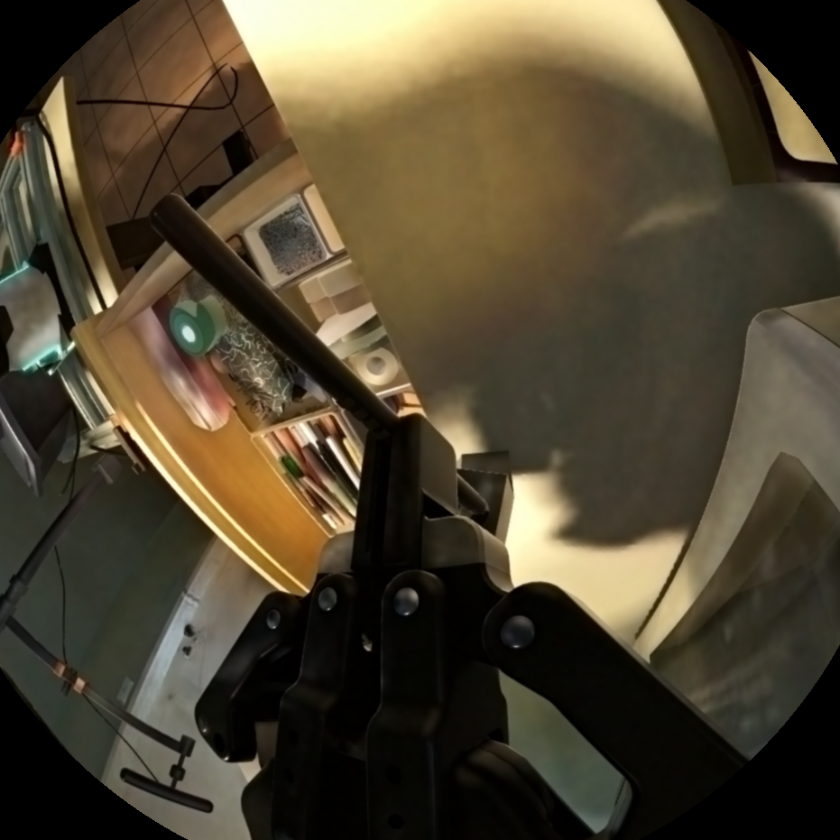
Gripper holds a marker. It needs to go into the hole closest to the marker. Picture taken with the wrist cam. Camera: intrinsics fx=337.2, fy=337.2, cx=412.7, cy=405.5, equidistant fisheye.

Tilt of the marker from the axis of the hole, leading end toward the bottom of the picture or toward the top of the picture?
down

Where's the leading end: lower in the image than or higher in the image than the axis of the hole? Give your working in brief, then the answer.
Leading end at [484, 512], hole at [473, 512]
Gap along the axis ≈ 2.8 mm
Pushed straight in, it lands at [485, 513]
Its miss has a component of 2.8 px toward the bottom of the picture
Scale that way ≈ 2.51 px/mm
Offset = 2.8 / 2.51 = 1.1 mm
Answer: lower

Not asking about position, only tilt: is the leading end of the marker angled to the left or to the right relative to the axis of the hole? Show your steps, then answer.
Leading end at [484, 512]
50 mm back along its center line: [412, 448]
If it were straight, that would be at [451, 465]
The difference has a component of 40.6 px to the left
At about 3.86 px/mm, that's 40.6 / 3.86 = 10.5 mm
Its back end leans asin(10.5 / 50) = 12° that way, so its leading end points to the right
Answer: right
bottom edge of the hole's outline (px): [474, 527]
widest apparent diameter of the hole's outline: 32 px
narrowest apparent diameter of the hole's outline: 30 px
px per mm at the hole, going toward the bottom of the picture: 2.5
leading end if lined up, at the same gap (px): [472, 510]
